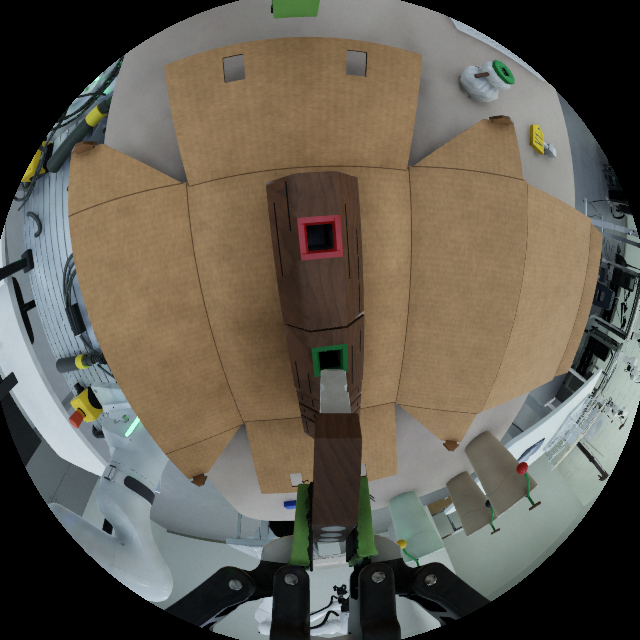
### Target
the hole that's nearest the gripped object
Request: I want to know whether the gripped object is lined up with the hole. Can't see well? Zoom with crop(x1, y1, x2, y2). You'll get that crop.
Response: crop(270, 300, 410, 440)
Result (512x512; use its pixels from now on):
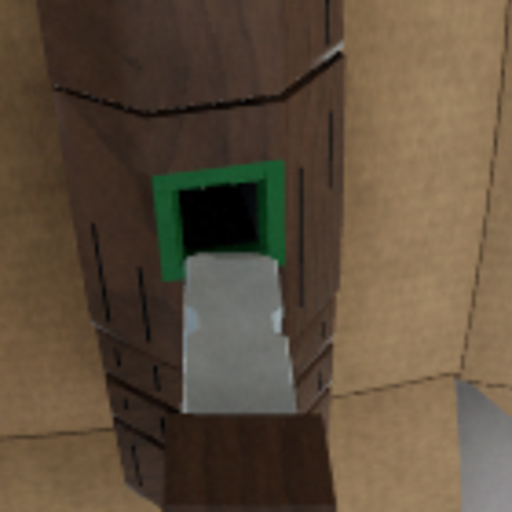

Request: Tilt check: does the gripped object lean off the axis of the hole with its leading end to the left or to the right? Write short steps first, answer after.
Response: Leading end at [227, 277]
30 mm back along its center line: [236, 439]
If it were straight, that would be at [271, 435]
The difference has a component of 34.6 px to the left
At about 8.98 px/mm, that's 34.6 / 8.98 = 3.9 mm
Its rear end leans asin(3.9 / 30) = 7° that way, so its leading end points to the right
Answer: right

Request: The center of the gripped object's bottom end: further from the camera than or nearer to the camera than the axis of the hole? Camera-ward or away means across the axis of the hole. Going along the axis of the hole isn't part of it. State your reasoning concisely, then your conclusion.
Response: Leading end at [227, 277], hole at [221, 223]
Gap along the axis ≈ 19.7 mm
Pushed straight in, it lands at [207, 203]
Its miss has a component of 22.8 px nearer to the camera
Scale that way ≈ 5.12 px/mm
Offset = 22.8 / 5.12 = 4.5 mm
Answer: nearer
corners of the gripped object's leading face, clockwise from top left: [193, 247], [266, 249], [260, 305], [190, 303]
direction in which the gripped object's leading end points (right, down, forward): [0.01, -0.41, 0.91]
